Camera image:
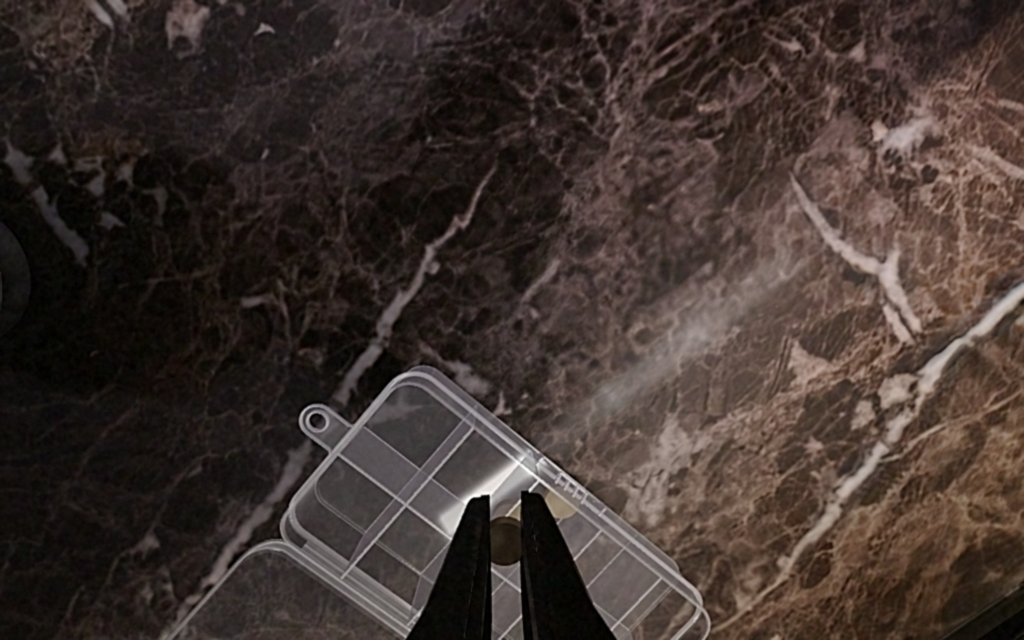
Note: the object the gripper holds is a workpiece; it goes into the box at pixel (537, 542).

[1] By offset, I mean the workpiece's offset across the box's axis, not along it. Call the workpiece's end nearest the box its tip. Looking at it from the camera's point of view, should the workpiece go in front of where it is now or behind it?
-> behind
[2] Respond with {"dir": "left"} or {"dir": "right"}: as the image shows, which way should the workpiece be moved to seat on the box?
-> {"dir": "right"}
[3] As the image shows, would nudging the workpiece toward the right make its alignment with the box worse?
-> No
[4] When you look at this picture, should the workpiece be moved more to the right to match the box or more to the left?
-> right
